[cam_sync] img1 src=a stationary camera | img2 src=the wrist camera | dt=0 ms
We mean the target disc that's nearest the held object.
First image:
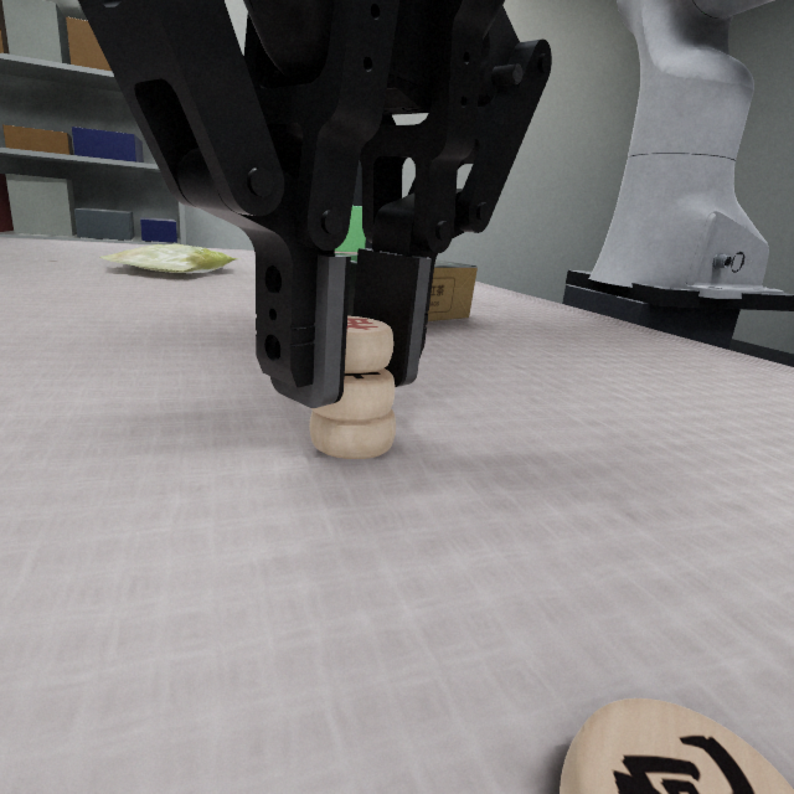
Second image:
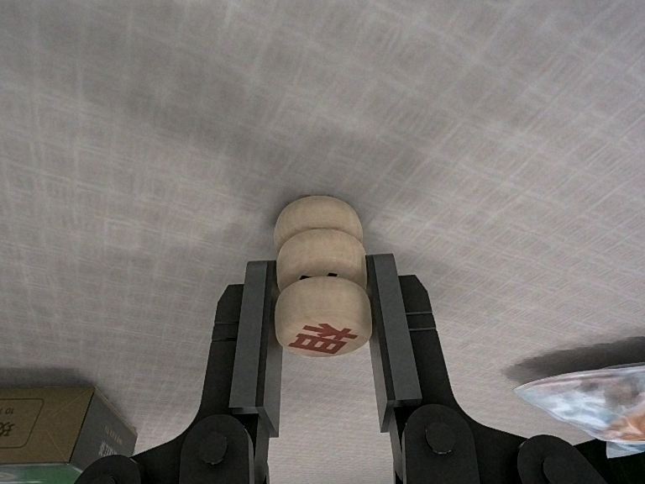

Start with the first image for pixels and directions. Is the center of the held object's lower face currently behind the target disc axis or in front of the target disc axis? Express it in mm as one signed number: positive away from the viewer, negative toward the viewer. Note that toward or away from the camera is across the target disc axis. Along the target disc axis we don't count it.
+2.1
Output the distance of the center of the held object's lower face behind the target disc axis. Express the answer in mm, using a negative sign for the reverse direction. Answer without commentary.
+2.1
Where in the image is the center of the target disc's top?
(352, 371)
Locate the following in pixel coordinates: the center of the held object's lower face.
(347, 361)
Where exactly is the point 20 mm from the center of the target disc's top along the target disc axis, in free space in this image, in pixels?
(356, 298)
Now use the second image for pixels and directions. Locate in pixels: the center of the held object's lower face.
(322, 300)
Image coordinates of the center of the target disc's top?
(323, 287)
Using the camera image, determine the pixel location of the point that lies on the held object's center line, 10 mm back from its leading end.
(324, 335)
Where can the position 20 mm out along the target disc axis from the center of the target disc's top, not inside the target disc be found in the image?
(326, 363)
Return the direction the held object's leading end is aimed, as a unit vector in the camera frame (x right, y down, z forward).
[-0.04, -0.76, 0.64]
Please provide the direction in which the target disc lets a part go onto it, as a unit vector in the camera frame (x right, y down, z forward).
[-0.04, -0.78, 0.63]
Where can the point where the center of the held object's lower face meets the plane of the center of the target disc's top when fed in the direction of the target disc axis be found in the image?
(322, 293)
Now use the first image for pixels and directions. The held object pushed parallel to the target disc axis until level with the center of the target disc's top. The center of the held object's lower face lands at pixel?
(347, 368)
